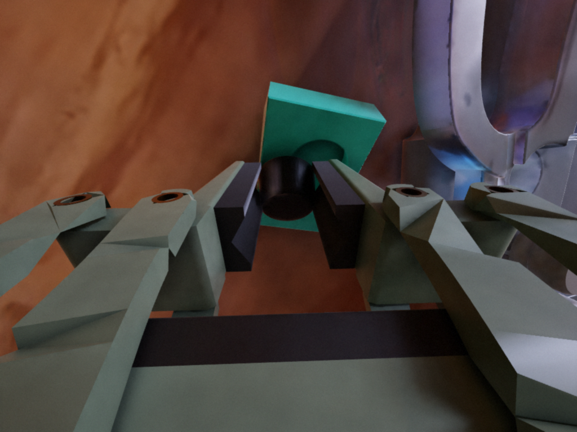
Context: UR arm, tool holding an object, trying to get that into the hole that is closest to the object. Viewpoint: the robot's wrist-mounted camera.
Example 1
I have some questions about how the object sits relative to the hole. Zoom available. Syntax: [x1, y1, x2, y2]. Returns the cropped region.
[210, 70, 410, 270]
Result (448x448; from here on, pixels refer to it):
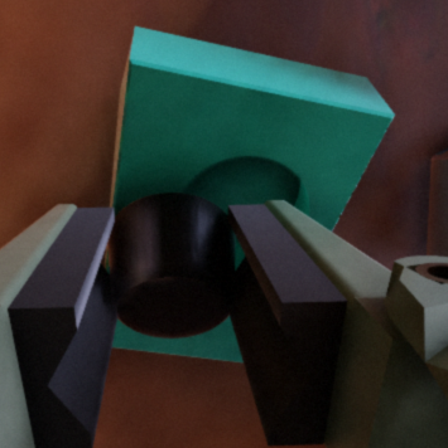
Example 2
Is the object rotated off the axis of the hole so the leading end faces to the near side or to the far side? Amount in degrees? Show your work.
If it were straight, the object would be seen about 37° from end-on
It's seen about 48° from end-on
Its back end leans 48 - 37 = 11° to the far side, so its leading end points to the near side
=> 11 deg to the near side
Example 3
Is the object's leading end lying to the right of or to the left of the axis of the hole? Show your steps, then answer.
Leading end at x=171, y=239, hole at x=240, y=219
Gap along the axis ≈ 7.1 mm
Pushed straight in, it lands at x=171, y=221
Its miss has a component of 69.3 px left
Scale that way ≈ 4.22 px/mm
Offset = 69.3 / 4.22 = 16.4 mm
=> Left
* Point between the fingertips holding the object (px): x=172, y=257
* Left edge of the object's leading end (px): x=109, y=245
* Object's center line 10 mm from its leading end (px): x=172, y=274
